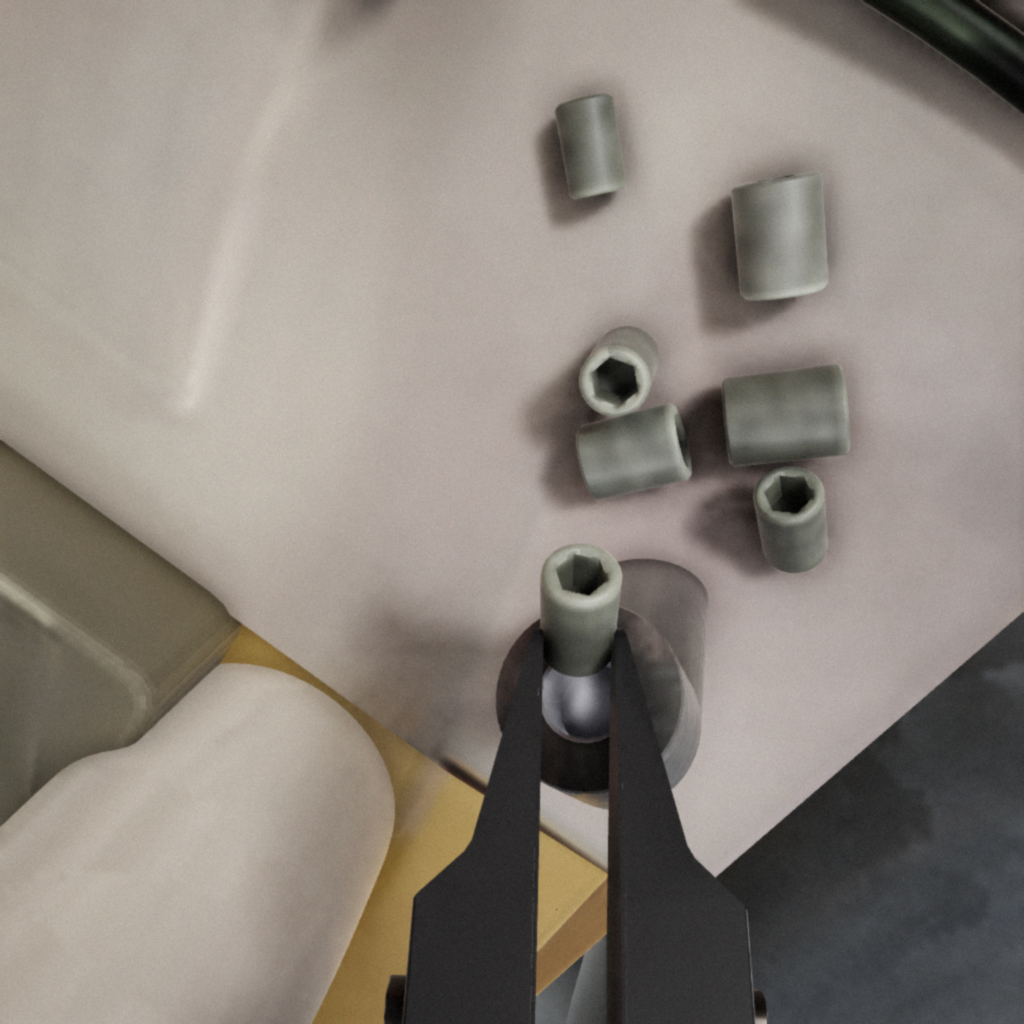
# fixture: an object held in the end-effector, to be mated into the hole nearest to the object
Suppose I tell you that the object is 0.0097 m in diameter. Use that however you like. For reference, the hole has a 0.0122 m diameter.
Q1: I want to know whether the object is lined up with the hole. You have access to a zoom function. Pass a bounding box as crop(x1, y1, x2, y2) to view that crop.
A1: crop(390, 500, 700, 810)
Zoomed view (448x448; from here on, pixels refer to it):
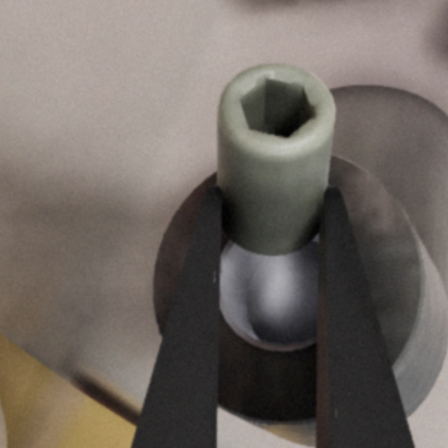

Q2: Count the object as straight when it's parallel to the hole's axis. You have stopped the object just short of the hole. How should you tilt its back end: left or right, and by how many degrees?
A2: Left, 15°

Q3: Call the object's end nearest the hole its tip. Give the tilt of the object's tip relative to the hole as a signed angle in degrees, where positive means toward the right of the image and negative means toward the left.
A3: -15°

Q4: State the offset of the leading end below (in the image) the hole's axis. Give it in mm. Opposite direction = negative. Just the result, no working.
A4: -5

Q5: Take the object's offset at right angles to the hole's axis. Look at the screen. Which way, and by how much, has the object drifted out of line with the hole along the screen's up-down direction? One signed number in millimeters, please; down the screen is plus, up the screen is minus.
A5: -5 mm

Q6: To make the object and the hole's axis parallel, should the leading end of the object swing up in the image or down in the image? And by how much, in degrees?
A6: 17° up
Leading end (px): (270, 213)
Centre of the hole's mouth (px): (283, 279)
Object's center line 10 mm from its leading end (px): (273, 150)
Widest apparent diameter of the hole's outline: 130 px
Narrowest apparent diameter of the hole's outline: 125 px
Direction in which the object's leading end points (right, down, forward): [0.02, 0.66, 0.75]
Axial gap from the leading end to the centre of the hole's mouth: 7 mm
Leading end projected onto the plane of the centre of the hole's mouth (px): (286, 231)
